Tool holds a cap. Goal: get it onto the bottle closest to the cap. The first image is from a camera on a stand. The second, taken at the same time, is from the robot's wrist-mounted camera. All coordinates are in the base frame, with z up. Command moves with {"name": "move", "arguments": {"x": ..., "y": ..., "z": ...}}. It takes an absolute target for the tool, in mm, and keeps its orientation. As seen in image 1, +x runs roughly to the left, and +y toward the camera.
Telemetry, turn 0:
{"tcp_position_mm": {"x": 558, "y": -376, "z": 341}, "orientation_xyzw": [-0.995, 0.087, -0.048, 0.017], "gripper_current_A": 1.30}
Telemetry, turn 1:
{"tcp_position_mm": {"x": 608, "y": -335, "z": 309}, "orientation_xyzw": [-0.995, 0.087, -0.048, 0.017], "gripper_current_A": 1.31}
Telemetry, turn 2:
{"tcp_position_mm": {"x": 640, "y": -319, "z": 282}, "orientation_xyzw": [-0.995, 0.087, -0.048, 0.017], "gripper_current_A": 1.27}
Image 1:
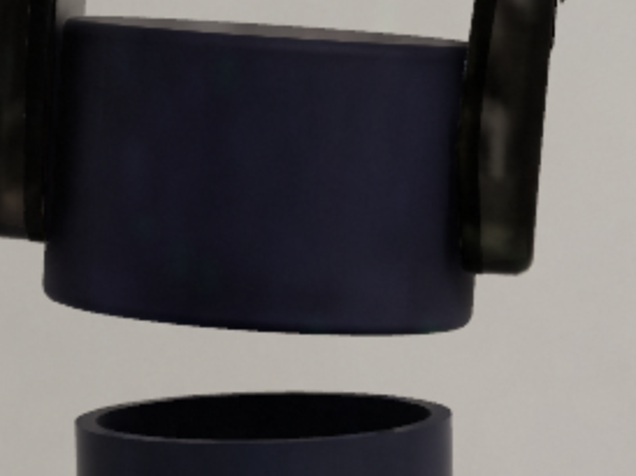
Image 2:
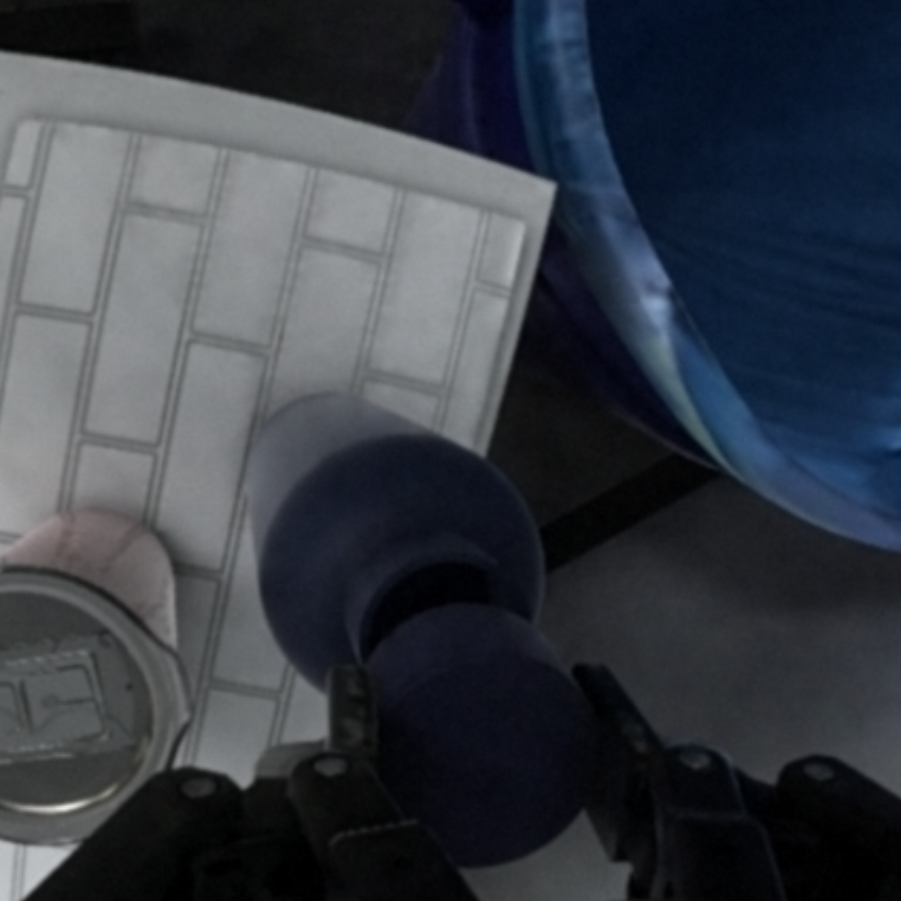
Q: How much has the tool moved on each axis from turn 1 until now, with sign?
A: {"x": 32, "y": 16, "z": -27}

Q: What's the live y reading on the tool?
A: -319

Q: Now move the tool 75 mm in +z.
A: {"name": "move", "arguments": {"x": 640, "y": -319, "z": 357}}
